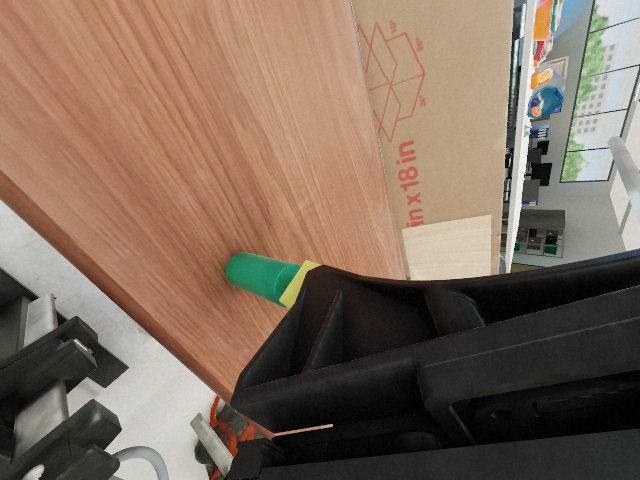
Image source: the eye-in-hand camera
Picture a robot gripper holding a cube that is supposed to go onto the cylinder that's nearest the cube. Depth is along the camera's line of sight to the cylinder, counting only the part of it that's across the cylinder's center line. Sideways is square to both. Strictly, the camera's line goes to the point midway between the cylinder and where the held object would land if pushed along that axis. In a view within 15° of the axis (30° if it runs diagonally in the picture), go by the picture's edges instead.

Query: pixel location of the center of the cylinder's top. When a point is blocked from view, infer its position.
(292, 285)
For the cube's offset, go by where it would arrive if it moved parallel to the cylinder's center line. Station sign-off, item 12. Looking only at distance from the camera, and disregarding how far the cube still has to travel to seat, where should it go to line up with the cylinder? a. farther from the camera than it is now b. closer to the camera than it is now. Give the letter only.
b
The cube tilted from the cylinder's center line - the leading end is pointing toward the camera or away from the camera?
away
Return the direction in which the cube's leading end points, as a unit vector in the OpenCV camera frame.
[-0.55, -0.10, 0.83]
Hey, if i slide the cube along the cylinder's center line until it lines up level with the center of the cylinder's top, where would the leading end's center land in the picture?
(295, 286)
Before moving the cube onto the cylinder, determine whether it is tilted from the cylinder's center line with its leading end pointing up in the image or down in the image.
up
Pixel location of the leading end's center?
(307, 290)
